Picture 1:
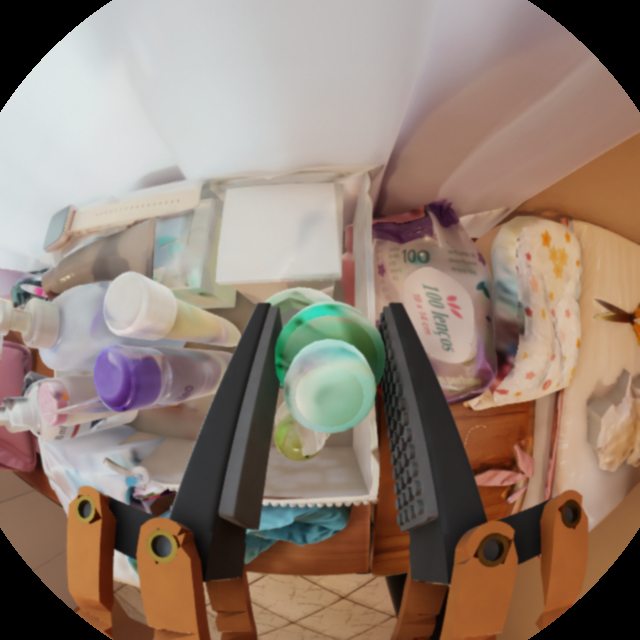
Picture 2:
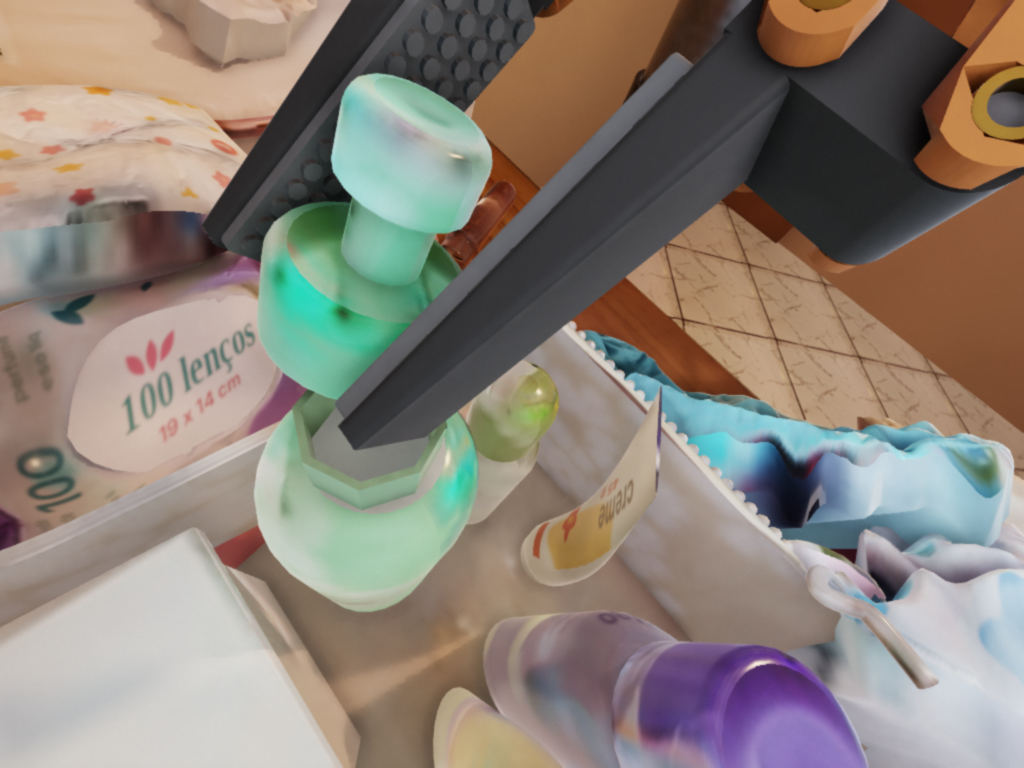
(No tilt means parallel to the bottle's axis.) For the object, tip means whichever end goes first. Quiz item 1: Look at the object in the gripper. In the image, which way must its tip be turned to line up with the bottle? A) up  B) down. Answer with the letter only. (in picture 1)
B
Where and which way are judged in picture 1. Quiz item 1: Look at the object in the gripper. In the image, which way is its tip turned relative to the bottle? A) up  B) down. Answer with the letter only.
A
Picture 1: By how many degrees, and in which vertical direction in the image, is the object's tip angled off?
15.4° up
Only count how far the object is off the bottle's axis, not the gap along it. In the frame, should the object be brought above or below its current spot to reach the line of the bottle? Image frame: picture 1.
Above
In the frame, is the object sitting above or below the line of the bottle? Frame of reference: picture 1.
Below
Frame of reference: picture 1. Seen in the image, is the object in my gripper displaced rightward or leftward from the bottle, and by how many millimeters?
Rightward, 14.2 mm
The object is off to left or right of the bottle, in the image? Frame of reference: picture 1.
Right
